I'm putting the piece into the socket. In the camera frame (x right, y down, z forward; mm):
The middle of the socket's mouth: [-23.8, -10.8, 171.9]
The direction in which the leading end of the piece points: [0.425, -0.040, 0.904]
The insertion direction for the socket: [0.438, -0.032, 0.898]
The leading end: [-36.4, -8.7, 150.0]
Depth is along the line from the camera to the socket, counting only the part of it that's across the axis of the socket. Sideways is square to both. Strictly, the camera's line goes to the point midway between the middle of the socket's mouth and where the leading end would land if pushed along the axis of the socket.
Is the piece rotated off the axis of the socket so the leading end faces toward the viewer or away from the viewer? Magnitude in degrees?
1 deg away

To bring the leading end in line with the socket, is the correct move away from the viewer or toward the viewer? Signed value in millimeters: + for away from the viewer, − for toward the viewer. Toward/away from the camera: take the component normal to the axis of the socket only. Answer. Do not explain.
-1.7

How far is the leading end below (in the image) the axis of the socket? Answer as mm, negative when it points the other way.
+1.4

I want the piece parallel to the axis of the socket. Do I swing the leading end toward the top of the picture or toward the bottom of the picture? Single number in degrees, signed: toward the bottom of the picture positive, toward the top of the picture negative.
0
